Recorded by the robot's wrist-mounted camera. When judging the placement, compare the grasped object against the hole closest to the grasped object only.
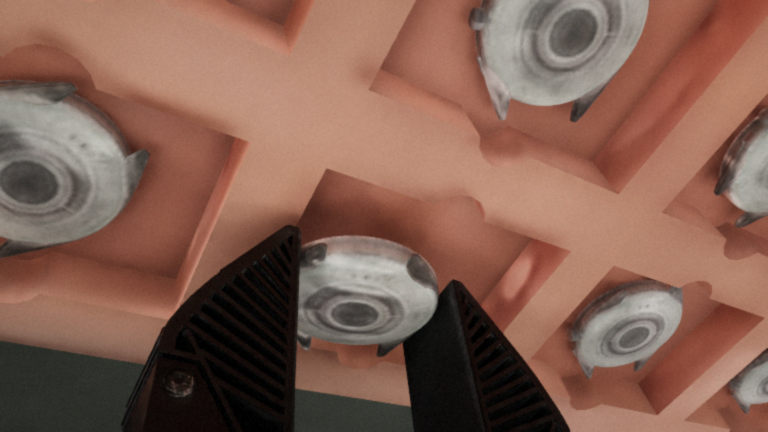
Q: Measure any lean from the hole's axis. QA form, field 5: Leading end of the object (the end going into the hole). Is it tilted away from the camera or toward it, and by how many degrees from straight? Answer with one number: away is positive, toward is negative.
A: -8.5°

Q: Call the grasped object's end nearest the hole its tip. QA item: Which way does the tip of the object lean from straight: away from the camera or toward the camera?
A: The tip leans 8.5° toward the camera.

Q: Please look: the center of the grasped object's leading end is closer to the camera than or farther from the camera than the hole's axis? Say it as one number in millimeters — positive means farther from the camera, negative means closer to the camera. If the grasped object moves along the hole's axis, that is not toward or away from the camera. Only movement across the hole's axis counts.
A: -18

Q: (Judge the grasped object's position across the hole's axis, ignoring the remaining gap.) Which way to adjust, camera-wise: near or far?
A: Far.

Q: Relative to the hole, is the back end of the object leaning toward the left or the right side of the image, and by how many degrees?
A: Toward the left side, 14.5 degrees

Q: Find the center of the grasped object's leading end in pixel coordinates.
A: (356, 280)

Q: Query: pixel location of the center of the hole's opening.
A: (408, 290)

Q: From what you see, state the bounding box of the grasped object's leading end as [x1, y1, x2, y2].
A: [275, 230, 436, 320]

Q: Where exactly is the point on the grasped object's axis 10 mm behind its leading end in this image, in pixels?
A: (354, 313)

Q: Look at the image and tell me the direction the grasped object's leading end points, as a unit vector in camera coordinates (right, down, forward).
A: [0.01, -0.77, 0.64]

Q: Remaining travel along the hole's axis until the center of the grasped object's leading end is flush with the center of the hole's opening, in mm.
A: 8 mm

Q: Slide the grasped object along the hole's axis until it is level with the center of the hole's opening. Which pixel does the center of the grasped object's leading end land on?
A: (351, 260)

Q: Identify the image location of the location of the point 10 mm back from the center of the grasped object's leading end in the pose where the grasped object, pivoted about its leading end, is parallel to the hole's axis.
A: (363, 308)

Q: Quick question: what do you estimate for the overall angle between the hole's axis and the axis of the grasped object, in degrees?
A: 16.8 deg
